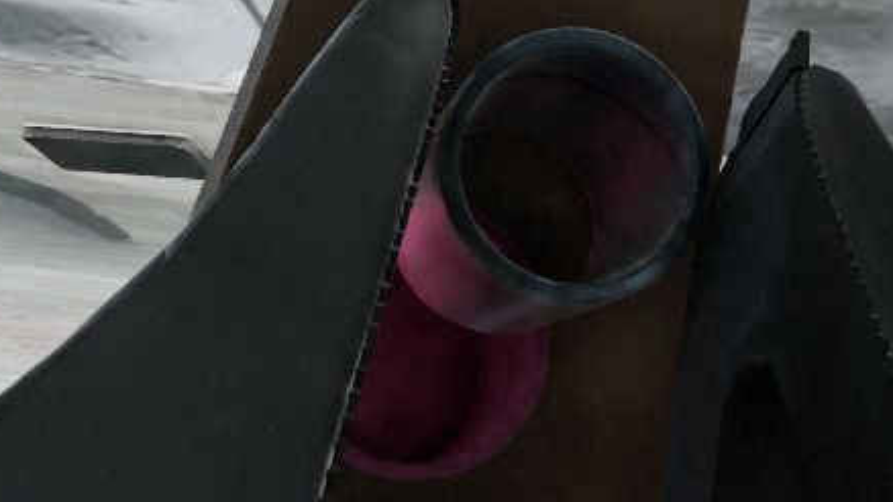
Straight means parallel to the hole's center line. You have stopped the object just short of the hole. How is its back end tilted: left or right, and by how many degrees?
Left, 8°
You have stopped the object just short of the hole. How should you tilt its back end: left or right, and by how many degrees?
Right, 8°
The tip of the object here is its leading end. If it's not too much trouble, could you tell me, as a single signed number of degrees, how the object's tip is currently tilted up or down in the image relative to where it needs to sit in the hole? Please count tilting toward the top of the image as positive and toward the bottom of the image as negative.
+8°
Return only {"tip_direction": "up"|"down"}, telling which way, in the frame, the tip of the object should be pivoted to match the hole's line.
{"tip_direction": "down"}
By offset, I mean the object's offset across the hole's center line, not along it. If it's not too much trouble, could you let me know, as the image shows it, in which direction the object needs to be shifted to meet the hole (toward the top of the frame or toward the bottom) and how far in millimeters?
Toward the bottom of the frame, 8.7 mm
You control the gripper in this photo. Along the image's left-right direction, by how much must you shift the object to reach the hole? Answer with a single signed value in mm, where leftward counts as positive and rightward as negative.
+5.8 mm
